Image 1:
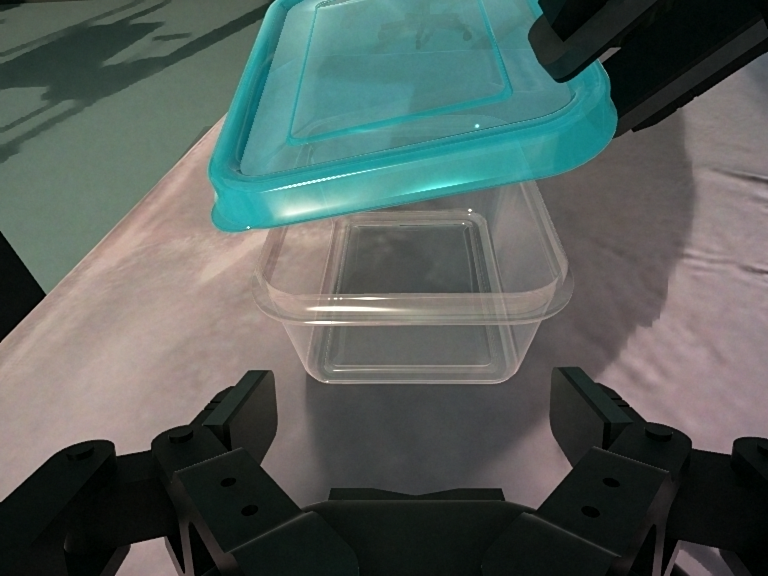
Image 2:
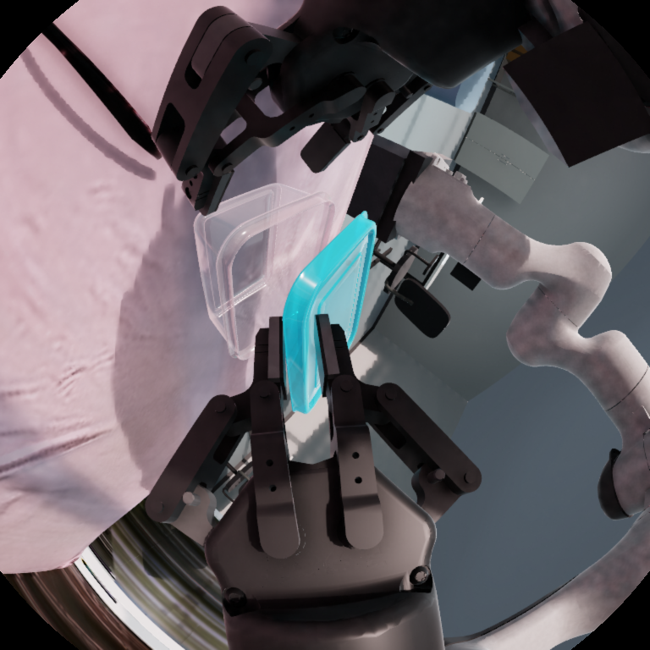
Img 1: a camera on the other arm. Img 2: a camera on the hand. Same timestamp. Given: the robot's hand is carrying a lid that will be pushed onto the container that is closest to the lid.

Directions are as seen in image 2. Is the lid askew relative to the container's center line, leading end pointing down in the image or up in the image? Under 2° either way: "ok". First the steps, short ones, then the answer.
Leading end at (327, 321)
10 mm back along its center line: (339, 327)
If it were straight, that would be at (338, 330)
The difference has a component of 3.3 px up in the image
At about 1.36 px/mm, that's 3.3 / 1.36 = 2.4 mm
Its rear end leans asin(2.4 / 10) = 14° that way, so its leading end points down in the image
=> down
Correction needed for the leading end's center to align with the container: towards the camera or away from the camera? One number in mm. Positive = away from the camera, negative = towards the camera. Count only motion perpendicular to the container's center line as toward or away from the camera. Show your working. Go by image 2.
Image 2: leading end at (327, 321), container at (283, 287)
Image 1: leading end at (396, 63), container at (408, 182)
Let g be the gap along the axis, d the offset away from image 2's camera, and s the offset downward in image 2
s ≈ -0.1 mm
In image 2 it looks 41.3 mm out along the axis: 0.9 g + 0.44 d = 41.3
In image 1 it looks -3.5 mm across the axis (right is positive): -0.58 d + 0.81 s = -3.5
Solving: g = 43.0 mm, d = 5.9 mm
=> -5.9
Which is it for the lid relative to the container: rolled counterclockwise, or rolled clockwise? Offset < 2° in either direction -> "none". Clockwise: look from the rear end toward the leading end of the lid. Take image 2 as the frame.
none
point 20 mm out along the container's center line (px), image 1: (407, 133)
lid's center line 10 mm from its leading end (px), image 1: (390, 33)
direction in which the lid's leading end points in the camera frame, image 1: [0.23, 0.61, 0.76]
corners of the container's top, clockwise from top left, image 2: (227, 246), (341, 194), (311, 308), (239, 367)
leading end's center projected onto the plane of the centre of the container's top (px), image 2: (285, 289)
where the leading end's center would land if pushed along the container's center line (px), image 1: (399, 177)
